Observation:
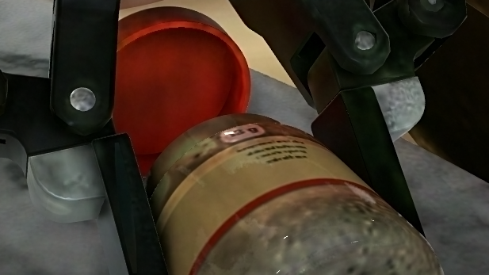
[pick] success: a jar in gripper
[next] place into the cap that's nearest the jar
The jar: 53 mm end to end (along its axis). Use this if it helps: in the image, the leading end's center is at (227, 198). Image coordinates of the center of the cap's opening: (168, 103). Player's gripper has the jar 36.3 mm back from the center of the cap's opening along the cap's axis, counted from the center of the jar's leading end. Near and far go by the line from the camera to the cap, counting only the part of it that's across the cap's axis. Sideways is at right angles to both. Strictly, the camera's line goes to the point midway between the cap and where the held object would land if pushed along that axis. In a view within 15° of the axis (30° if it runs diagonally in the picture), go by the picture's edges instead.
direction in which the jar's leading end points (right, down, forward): [-0.37, -0.39, 0.85]
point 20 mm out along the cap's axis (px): (197, 146)
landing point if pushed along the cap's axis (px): (172, 114)
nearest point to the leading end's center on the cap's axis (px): (223, 186)
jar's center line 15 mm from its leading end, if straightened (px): (255, 240)
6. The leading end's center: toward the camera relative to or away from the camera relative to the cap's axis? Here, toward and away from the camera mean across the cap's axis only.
away
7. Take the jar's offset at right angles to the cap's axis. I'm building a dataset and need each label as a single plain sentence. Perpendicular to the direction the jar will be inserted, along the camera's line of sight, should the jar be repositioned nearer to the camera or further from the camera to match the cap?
It should be repositioned nearer to the camera.
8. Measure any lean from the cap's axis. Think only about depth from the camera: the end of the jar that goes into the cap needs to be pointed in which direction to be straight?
Toward the camera
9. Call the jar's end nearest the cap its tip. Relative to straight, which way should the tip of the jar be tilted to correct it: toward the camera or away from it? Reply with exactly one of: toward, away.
toward
